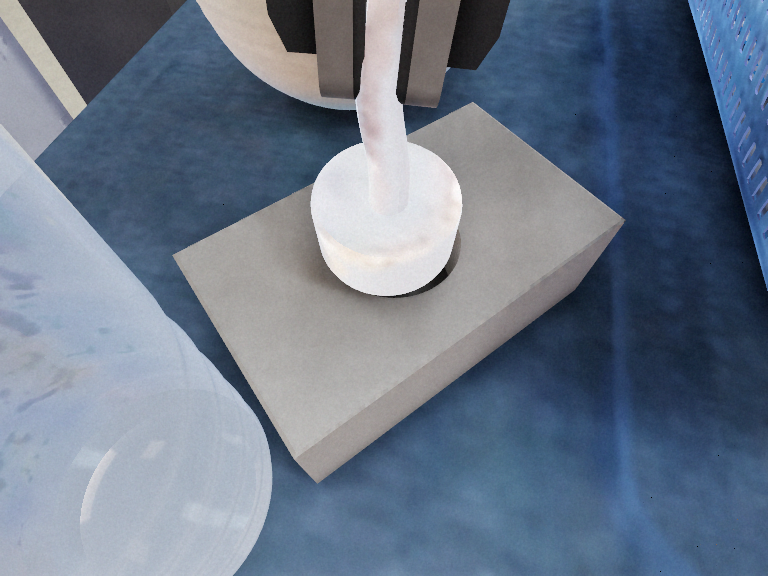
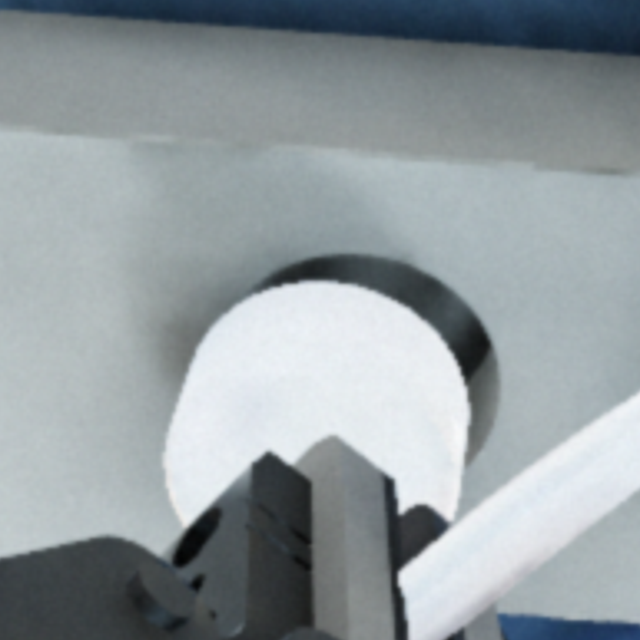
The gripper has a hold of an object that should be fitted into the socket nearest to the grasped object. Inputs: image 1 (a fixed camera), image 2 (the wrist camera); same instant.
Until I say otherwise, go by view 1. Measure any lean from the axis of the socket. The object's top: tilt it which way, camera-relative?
Away from the camera.
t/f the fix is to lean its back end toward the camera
false
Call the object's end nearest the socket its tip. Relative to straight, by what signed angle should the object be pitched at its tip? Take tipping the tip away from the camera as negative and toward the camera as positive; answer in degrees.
+5°
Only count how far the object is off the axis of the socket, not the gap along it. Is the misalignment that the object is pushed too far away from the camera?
No
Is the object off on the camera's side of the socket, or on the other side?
the camera's side
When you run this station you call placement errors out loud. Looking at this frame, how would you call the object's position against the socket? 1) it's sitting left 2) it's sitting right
1
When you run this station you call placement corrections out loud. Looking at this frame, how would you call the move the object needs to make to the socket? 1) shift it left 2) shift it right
2
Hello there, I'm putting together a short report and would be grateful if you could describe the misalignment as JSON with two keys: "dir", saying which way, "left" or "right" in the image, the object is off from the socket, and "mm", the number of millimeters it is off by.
{"dir": "left", "mm": 1.9}
